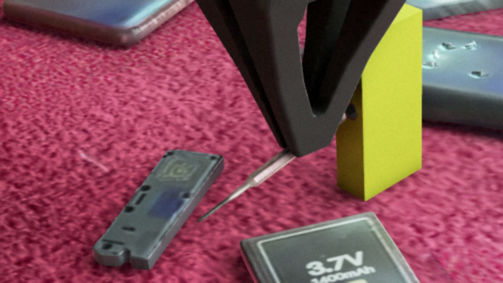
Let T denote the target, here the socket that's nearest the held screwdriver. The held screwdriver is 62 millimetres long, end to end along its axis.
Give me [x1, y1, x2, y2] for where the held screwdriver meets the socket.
[270, 70, 370, 170]
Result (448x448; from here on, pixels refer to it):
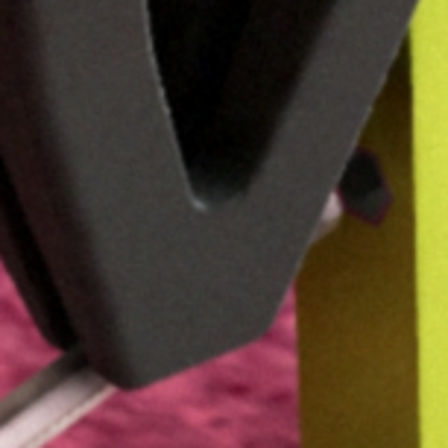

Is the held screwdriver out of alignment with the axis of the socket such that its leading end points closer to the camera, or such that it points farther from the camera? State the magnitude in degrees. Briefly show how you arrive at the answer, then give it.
If it were straight, the held screwdriver would be seen about 53° from end-on
It's seen about 66° from end-on
Its back end leans 66 - 53 = 13° farther from the camera, so its leading end points closer to the camera
Answer: Closer, 13°

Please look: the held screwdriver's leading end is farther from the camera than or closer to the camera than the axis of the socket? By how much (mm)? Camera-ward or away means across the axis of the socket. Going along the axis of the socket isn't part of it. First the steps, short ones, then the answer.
Leading end at [327, 196], socket at [359, 182]
Gap along the axis ≈ 3.3 mm
Pushed straight in, it lands at [358, 179]
Its miss has a component of 0.6 px closer to the camera
Scale that way ≈ 8.13 px/mm
Offset = 0.6 / 8.13 = 0.1 mm
Answer: Closer, 0.1 mm

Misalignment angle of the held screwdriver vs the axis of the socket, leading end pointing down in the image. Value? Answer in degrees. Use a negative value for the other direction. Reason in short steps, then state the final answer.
Leading end at [327, 196]
30 mm back along its center line: [23, 422]
If it were straight, that would be at [29, 354]
The difference has a component of 57.7 px down in the image
At about 13.91 px/mm, that's 57.7 / 13.91 = 4.1 mm
Its back end leans asin(4.1 / 30) = 8° that way, so its leading end points up in the image
Answer: -8

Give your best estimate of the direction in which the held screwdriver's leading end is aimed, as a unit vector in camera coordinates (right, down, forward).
[0.76, -0.55, 0.35]
